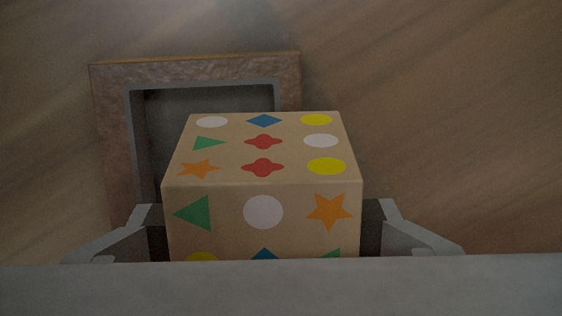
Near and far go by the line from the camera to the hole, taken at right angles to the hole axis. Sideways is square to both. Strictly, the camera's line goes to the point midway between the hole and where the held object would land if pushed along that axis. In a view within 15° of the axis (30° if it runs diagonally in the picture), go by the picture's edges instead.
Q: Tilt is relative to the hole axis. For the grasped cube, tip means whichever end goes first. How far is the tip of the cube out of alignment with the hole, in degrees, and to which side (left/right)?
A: 7 degrees, left

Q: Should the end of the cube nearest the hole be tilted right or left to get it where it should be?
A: right

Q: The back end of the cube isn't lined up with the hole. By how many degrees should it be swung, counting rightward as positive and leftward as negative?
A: -7°

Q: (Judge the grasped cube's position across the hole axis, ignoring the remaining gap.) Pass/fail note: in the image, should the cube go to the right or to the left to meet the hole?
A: To the left

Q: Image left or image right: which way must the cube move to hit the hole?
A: Image left

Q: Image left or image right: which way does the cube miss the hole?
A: Image right

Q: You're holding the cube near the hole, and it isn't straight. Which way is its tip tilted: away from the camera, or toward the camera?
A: toward

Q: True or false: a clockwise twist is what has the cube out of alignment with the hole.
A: True

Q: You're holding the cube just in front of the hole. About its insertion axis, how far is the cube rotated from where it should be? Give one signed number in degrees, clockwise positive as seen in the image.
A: +2°

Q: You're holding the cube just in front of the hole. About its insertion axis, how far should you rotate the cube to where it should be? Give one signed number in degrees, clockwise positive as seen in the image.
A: -2°
